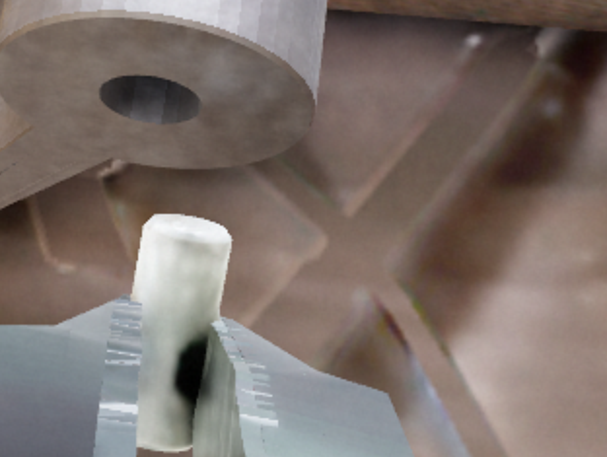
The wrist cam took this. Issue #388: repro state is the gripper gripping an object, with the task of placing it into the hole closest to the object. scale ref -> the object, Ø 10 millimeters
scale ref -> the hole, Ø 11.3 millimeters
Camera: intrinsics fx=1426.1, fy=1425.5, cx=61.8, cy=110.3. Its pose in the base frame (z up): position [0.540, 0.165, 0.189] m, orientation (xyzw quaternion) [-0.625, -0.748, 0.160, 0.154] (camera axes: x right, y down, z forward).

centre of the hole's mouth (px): (150, 100)
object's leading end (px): (189, 223)
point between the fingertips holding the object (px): (167, 327)
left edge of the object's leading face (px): (145, 215)
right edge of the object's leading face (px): (233, 231)
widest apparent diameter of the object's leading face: 89 px
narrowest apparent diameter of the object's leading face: 18 px
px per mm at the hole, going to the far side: 4.1
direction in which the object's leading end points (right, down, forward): [0.16, -0.98, -0.15]
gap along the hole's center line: 16.3 mm
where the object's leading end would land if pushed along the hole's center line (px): (210, 81)
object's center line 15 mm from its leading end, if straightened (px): (168, 367)
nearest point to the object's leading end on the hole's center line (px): (127, 237)

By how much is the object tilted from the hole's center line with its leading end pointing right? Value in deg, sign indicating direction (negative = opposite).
1

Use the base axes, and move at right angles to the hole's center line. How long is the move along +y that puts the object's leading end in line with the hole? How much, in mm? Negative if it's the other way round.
-5.8

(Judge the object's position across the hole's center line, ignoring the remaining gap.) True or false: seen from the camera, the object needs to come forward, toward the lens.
False

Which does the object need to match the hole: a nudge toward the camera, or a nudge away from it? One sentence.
It needs a nudge away from the camera.

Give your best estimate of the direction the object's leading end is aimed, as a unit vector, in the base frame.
[-0.83, 0.00, 0.56]

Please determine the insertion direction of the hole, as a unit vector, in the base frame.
[-1.00, 0.00, 0.00]

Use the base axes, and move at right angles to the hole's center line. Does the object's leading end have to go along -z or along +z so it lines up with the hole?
-z

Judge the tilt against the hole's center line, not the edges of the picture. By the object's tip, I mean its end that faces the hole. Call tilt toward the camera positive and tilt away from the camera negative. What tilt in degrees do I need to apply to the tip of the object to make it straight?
-34°

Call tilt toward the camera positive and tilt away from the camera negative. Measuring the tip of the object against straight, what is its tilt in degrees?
+34°
